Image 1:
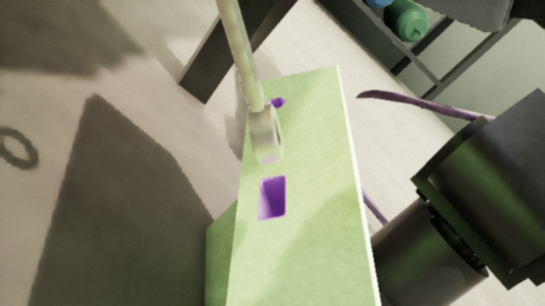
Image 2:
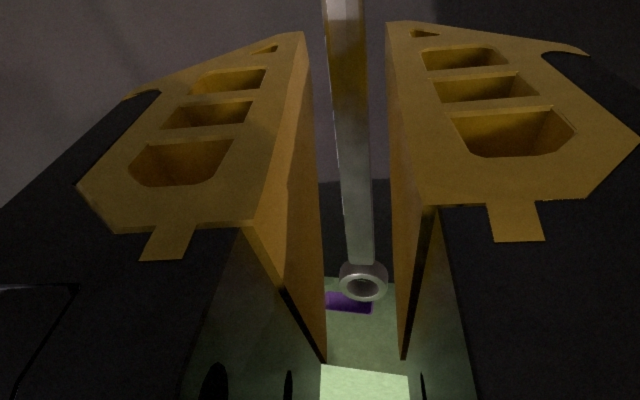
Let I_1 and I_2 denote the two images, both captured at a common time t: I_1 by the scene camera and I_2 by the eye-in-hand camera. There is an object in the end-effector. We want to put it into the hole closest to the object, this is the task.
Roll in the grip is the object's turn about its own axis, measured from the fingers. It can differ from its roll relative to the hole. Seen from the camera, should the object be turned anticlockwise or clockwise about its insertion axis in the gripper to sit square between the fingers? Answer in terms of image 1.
Anticlockwise

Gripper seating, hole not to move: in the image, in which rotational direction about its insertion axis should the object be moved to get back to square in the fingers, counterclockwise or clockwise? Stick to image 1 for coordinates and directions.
Counterclockwise

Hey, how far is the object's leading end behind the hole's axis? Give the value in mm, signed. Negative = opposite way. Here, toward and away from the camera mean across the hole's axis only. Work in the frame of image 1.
5.4

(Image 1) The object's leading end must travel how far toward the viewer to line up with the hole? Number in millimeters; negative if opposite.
5.4

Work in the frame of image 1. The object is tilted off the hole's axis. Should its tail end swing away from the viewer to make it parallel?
yes

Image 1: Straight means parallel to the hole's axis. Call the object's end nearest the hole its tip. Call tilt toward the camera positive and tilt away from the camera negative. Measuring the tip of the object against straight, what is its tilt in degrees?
-2°

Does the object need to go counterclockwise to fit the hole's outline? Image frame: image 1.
No

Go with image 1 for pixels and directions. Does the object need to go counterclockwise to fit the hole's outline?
No

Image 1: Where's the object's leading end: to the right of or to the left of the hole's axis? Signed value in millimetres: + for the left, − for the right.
-3.9

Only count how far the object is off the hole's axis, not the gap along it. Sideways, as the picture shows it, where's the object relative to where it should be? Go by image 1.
Too far right
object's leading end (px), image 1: (272, 155)
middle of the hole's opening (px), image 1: (272, 196)
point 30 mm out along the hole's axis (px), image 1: (243, 114)
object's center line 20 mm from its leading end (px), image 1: (256, 99)
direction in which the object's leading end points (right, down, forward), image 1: [0.22, 0.75, 0.62]
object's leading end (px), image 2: (364, 293)
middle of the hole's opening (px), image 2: (348, 302)
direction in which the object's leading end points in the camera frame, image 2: [0.11, 0.72, 0.68]
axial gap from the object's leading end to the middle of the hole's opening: 10.2 mm
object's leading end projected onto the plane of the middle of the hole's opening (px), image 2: (364, 310)
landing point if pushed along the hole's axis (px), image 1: (281, 181)
